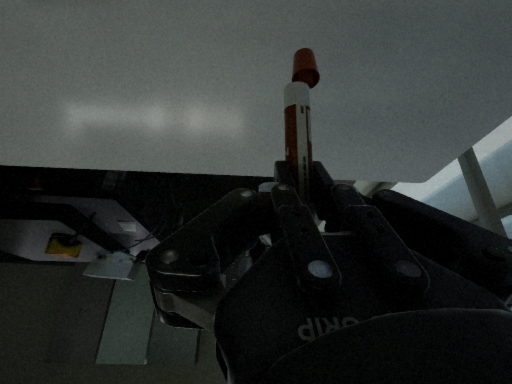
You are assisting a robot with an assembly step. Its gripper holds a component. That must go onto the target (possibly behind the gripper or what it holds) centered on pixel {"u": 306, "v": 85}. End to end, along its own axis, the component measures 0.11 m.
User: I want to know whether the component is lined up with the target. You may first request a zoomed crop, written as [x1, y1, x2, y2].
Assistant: [240, 50, 340, 150]
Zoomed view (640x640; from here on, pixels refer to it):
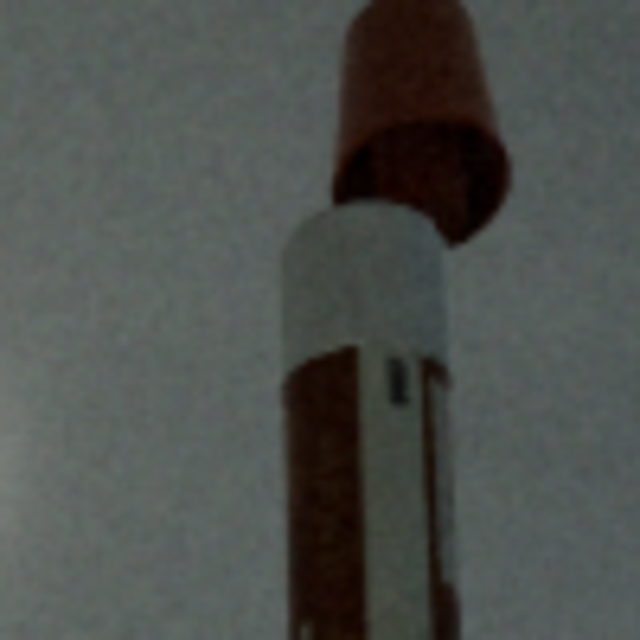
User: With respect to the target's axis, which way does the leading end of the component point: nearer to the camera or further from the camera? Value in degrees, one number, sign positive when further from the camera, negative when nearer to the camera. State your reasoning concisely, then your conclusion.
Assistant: Leading end at x=360, y=252
30 mm back along its center line: x=369, y=507
If it were straight, that would be at x=373, y=474
The difference has a component of 36.7 px further from the camera
At about 6.58 px/mm, that's 36.7 / 6.58 = 5.6 mm
Its back end leans asin(5.6 / 30) = 11° that way, so its leading end points nearer to the camera
Answer: -11
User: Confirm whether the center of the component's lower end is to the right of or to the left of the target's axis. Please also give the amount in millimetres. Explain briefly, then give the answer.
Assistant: Leading end at x=360, y=252, target at x=423, y=226
Gap along the axis ≈ 2.4 mm
Pushed straight on, it lands at x=359, y=236
Its miss has a component of 65.2 px to the left
Scale that way ≈ 9.63 px/mm
Offset = 65.2 / 9.63 = 6.8 mm
Answer: 6.8 mm left
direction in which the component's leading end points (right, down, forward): [0.01, -0.96, 0.26]
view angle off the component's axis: 54°
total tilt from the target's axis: 11°
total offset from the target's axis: 6.8 mm
